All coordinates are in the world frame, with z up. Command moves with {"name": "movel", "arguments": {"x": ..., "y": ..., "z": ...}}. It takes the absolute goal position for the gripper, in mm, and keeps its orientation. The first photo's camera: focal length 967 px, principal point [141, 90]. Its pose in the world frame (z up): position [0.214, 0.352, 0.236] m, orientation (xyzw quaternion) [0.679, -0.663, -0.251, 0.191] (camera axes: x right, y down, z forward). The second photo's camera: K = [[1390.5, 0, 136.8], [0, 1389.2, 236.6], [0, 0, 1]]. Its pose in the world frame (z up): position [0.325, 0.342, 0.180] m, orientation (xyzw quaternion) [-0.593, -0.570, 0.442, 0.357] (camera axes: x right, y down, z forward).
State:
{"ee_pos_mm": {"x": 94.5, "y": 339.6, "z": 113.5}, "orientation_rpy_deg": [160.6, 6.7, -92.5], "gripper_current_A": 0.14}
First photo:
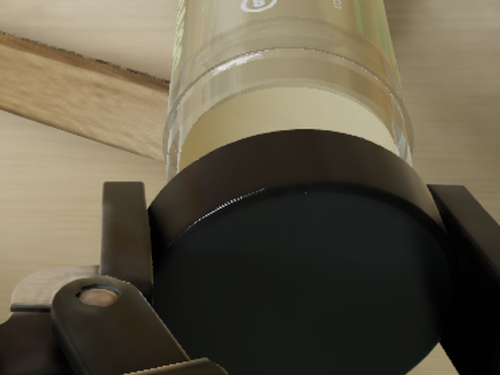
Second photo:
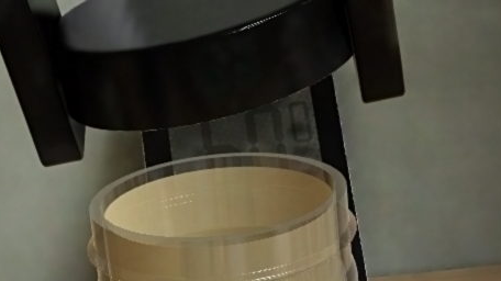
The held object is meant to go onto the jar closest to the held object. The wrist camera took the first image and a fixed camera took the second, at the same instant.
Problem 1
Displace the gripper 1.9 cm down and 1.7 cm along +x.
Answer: {"name": "movel", "arguments": {"x": 111.5, "y": 339.6, "z": 94.5}}
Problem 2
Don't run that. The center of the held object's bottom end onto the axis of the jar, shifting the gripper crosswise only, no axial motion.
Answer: {"name": "movel", "arguments": {"x": 90.8, "y": 338.2, "z": 113.5}}
